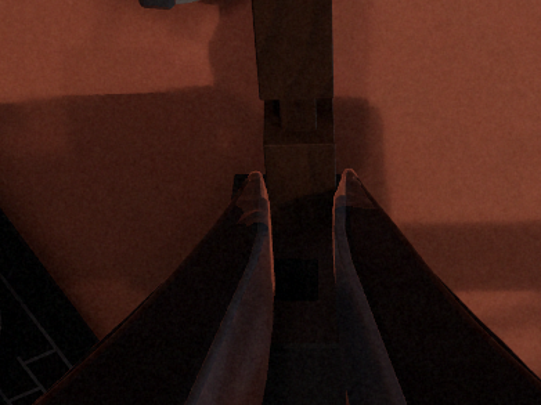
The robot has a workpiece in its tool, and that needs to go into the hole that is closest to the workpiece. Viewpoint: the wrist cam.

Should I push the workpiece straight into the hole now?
Not yet. Swing the workpiece's rear end 18° farther from the camera, pivoting on its leading end. Shift the workpiece 3 mm left and 9 mm farther from the camera. Then slide it straight in.
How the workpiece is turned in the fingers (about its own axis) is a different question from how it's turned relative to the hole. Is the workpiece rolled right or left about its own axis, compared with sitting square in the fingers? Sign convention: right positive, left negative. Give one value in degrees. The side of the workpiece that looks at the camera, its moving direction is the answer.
1
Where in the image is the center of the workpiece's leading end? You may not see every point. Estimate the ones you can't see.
(303, 203)
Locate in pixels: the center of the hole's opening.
(285, 279)
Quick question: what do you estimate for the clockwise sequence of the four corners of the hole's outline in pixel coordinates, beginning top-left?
(255, 258), (318, 258), (318, 300), (251, 300)
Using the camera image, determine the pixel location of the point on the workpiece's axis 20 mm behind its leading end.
(298, 116)
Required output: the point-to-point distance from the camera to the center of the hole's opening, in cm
19.9 cm
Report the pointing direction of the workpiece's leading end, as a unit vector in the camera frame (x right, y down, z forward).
[0.05, 0.77, 0.64]
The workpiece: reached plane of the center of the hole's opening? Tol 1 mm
No
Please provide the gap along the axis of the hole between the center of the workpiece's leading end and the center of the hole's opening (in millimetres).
22
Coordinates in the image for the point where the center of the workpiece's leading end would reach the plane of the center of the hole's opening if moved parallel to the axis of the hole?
(305, 316)
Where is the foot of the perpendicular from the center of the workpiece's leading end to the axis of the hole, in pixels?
(282, 170)
